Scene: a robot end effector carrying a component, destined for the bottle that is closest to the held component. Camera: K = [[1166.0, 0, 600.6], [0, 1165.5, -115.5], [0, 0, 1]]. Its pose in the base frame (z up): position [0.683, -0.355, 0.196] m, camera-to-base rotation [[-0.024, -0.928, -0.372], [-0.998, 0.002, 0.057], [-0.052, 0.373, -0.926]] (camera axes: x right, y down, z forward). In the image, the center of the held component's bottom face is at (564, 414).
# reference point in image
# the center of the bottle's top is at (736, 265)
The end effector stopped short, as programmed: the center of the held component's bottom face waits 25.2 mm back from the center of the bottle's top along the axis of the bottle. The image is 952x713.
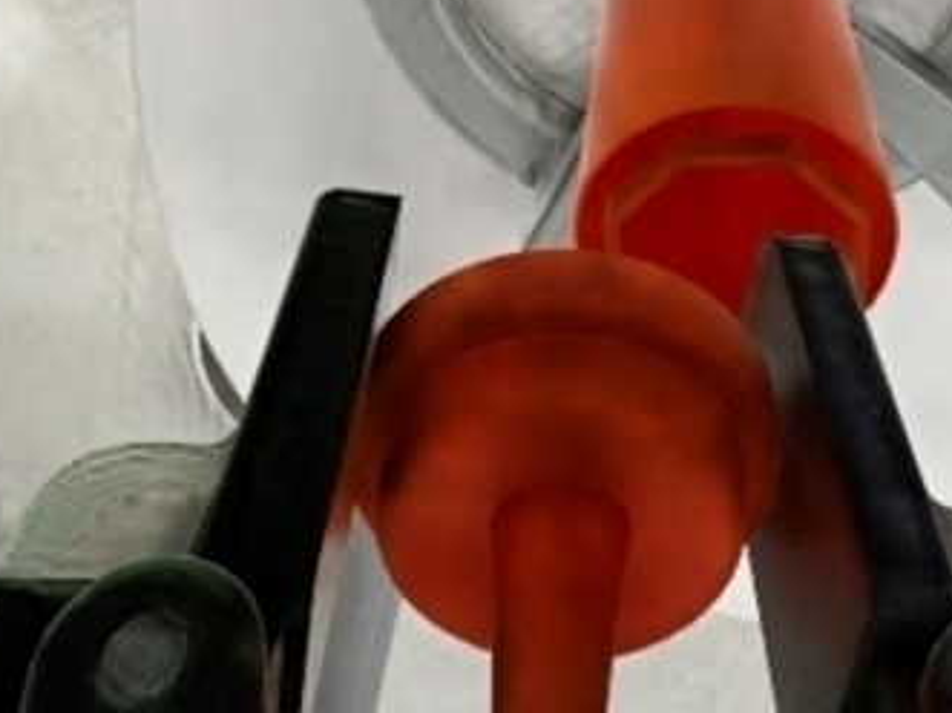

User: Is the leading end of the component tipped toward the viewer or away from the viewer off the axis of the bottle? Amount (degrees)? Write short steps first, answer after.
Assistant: If it were straight, the component would be seen about 47° from end-on
It's seen about 45° from end-on
Its back end leans 47 - 45 = 2° toward the viewer, so its leading end points away from the viewer
Final answer: away, 2°
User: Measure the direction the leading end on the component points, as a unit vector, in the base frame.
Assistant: [-0.02, 0.07, -1.00]
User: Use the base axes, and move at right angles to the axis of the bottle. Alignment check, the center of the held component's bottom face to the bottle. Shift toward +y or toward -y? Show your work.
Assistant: Move to the right ≈ 15.9 mm, along [-0.01, -1.00, 0.00]
Move away from the viewer ≈ 5.1 mm, along [-1.00, 0.01, 0.00]
y: 15.9 × -1.0 + 5.1 × 0.01 = -15.8 mm
Final answer: -y
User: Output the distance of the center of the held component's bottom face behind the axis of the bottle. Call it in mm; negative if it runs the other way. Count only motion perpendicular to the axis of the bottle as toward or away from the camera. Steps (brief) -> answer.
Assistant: Leading end at (564, 414), bottle at (736, 265)
Gap along the axis ≈ 25.2 mm
Pushed straight on, it lands at (584, 222)
Its miss has a component of 39.5 px toward the viewer
Scale that way ≈ 7.76 px/mm
Offset = 39.5 / 7.76 = 5.1 mm
Final answer: -5.1
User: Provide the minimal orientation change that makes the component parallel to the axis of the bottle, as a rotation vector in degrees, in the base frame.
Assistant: [-4, -1, 0]
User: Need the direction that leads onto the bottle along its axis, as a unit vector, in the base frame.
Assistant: [0.00, 0.00, -1.00]
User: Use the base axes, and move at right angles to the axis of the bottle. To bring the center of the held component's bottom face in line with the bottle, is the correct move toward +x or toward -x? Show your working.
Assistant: Move to the right ≈ 15.9 mm, along [-0.01, -1.00, 0.00]
Move away from the viewer ≈ 5.1 mm, along [-1.00, 0.01, 0.00]
x: 15.9 × -0.01 + 5.1 × -1.0 = -5.3 mm
Final answer: -x
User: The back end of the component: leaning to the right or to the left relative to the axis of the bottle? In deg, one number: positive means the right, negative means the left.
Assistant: +4
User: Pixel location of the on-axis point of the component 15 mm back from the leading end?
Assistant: (563, 576)
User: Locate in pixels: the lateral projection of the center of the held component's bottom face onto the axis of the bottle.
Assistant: (753, 465)
